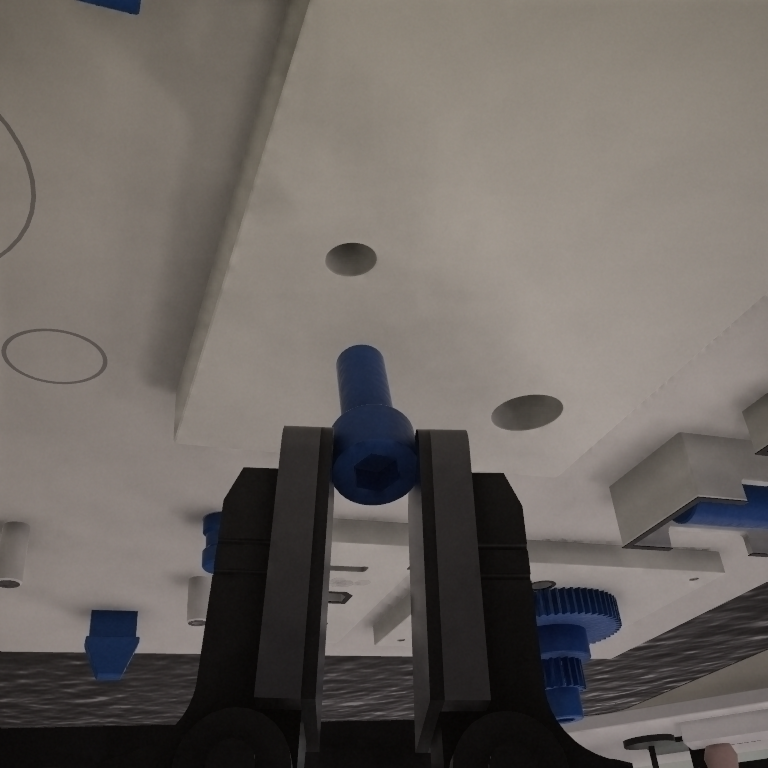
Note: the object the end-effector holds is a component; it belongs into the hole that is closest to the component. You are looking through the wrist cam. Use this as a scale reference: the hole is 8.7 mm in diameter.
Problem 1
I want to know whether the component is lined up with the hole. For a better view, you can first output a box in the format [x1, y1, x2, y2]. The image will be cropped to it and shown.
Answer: [180, 180, 580, 580]
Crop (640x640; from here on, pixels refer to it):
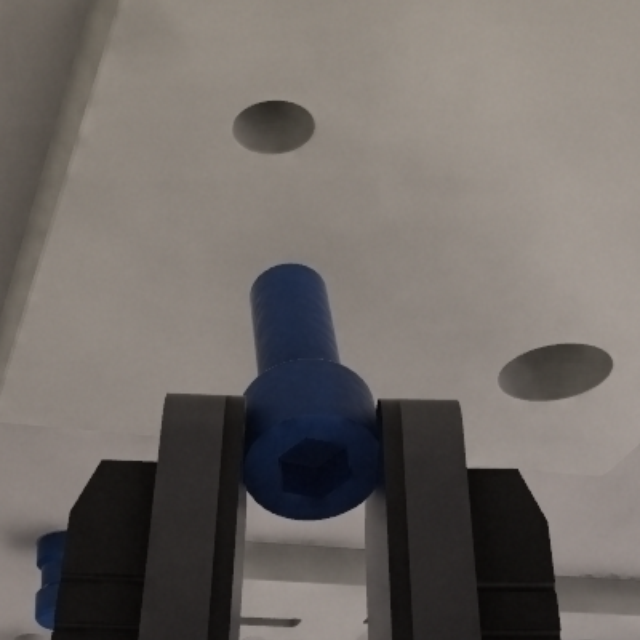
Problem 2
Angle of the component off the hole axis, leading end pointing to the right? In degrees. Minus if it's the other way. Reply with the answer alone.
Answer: -2
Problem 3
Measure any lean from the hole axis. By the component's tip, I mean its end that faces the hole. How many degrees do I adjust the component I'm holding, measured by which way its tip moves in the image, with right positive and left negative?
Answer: 2°
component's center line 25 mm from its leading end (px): (312, 456)
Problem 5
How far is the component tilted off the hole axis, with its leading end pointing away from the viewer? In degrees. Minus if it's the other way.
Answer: 22
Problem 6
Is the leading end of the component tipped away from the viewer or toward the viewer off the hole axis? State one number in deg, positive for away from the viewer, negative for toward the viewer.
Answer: 22
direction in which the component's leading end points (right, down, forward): [-0.10, -0.58, 0.81]
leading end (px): (288, 293)
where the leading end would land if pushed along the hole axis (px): (274, 119)
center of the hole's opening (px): (273, 129)
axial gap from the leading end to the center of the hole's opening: 22.8 mm
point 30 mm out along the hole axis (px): (291, 363)
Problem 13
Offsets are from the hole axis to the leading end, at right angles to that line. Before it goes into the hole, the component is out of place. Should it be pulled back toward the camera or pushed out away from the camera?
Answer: Pushed out
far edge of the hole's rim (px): (275, 154)
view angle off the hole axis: 50°
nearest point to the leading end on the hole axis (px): (286, 302)
